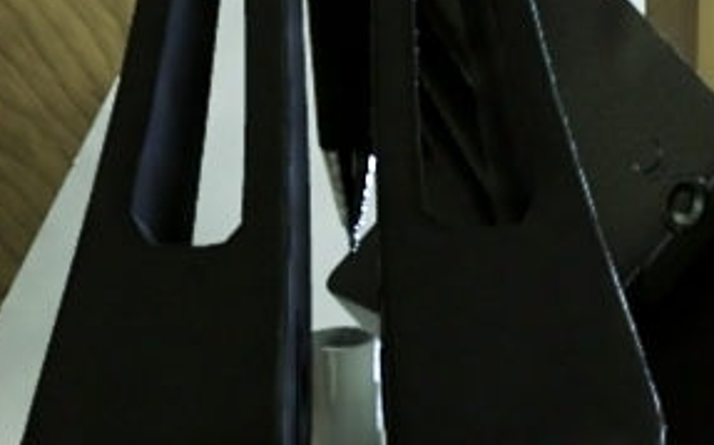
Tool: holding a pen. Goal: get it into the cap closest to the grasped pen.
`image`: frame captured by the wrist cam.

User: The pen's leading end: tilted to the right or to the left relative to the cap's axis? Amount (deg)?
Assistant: 0 degrees

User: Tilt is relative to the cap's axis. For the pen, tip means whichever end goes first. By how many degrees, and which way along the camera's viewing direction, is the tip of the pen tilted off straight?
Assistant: 9° away from the camera

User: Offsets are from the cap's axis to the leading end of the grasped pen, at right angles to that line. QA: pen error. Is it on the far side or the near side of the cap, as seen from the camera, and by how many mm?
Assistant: Near side, 8 mm

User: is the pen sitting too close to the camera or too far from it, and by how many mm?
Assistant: too close to the camera, 8 mm
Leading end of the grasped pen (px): (352, 255)
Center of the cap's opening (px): (340, 337)
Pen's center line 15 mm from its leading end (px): (347, 122)
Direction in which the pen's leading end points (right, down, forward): [0.03, 0.91, 0.42]
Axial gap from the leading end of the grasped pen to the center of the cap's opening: 12 mm
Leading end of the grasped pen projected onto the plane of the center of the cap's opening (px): (357, 360)
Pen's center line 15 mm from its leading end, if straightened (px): (346, 118)
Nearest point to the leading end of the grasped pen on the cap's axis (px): (336, 239)
